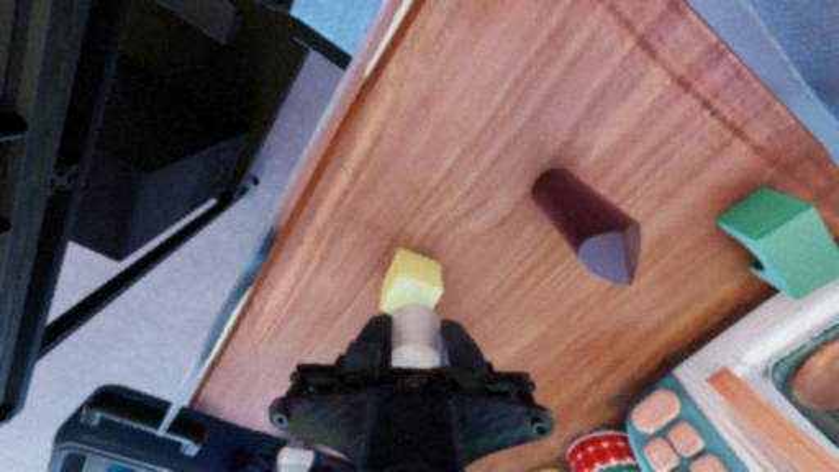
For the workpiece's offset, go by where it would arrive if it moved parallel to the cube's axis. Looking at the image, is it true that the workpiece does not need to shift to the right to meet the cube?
Yes

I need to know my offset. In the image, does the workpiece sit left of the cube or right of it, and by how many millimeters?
Right of it, 2.2 mm

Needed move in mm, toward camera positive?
9.3 mm

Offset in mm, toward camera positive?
-9.3 mm

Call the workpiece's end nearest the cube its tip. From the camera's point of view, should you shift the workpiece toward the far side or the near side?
The near side
